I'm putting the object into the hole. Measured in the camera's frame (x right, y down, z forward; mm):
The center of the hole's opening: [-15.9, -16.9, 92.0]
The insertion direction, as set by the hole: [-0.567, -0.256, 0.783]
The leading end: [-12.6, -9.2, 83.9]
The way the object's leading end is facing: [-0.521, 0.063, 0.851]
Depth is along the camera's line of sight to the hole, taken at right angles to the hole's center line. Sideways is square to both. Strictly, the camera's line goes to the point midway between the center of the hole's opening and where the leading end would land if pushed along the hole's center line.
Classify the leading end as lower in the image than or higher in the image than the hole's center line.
lower
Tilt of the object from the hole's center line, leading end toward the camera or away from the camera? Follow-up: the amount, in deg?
8 degrees away
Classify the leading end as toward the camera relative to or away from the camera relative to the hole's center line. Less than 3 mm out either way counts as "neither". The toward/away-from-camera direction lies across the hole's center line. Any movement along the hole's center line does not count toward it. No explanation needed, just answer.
neither
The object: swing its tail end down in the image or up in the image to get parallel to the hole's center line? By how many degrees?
17 degrees down
